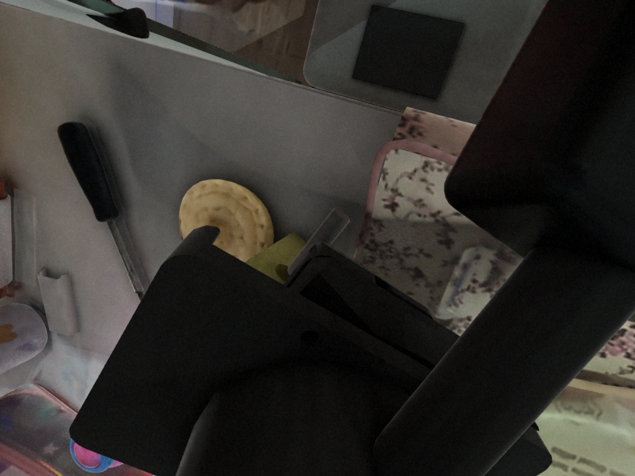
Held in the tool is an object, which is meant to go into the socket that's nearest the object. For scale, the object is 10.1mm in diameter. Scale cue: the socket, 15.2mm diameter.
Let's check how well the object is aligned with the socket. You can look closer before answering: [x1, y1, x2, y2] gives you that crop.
[260, 230, 360, 330]
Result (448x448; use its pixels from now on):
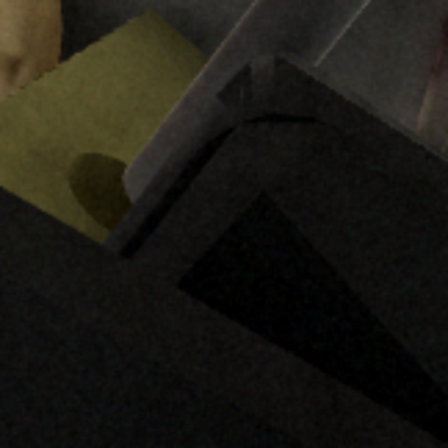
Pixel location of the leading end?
(151, 204)
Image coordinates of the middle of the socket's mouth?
(118, 196)
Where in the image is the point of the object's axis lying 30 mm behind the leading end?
(291, 26)
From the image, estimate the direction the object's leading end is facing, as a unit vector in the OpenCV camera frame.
[-0.57, 0.72, 0.40]
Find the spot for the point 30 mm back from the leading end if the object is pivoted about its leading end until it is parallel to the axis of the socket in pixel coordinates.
(293, 30)
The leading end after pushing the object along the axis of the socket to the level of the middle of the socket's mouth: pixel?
(119, 243)
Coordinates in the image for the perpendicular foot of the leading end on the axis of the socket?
(148, 158)
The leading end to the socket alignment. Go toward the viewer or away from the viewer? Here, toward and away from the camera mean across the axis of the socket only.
away
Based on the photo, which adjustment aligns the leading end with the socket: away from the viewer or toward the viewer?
away
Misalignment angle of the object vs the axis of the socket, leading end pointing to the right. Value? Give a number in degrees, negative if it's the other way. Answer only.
1
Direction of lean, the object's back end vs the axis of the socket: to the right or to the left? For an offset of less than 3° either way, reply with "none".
none
